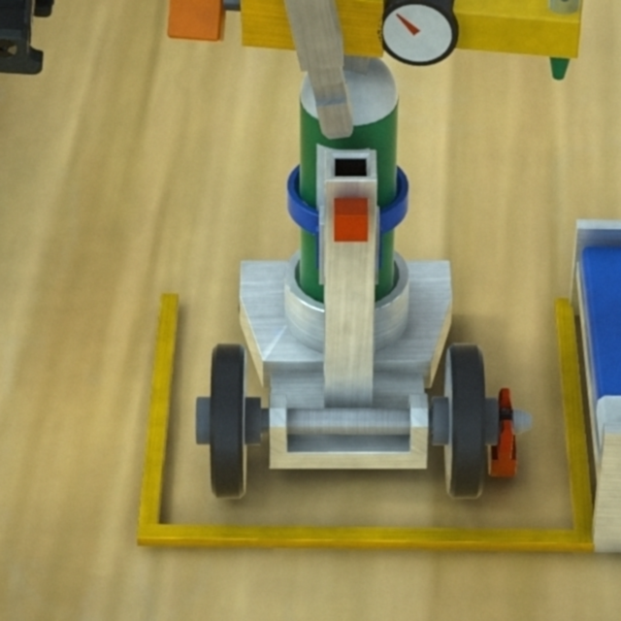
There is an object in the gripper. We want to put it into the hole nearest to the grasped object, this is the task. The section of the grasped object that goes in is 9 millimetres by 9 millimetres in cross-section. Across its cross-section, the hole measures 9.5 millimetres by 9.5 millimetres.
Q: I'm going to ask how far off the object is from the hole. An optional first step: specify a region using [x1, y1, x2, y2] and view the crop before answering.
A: [250, 30, 410, 190]
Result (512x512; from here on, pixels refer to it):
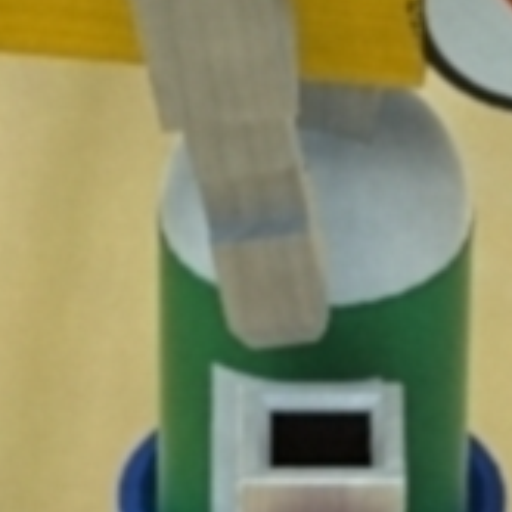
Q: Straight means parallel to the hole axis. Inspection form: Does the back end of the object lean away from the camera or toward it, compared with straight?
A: The back end leans 9° toward the camera.
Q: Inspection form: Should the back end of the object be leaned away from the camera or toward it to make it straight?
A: The back end should be leaned 9° away from the camera.
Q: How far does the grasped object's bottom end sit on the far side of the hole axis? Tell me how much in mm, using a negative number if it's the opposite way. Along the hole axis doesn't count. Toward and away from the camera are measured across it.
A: 1.3
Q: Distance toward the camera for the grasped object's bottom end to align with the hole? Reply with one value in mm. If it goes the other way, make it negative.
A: 1.3
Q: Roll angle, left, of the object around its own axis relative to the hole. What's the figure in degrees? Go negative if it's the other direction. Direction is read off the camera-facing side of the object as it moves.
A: 0
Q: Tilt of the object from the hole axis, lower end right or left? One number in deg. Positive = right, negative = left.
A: 10
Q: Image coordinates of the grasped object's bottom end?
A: x=284, y=321
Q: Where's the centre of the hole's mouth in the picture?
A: x=321, y=430
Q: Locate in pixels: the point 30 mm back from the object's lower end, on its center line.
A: x=230, y=81
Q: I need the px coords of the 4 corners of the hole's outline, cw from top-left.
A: x=264, y=397, x=376, y=397, x=378, y=465, x=265, y=465
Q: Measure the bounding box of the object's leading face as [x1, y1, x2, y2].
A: [244, 288, 325, 355]
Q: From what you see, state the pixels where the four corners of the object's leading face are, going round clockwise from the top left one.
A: x=244, y=298, x=323, y=288, x=325, y=345, x=245, y=355
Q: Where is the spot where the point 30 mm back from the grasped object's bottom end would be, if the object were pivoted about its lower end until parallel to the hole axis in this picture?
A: x=287, y=45
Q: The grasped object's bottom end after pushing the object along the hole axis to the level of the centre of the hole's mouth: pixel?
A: x=283, y=422
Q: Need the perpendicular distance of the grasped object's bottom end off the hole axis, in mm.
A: 3.6 mm
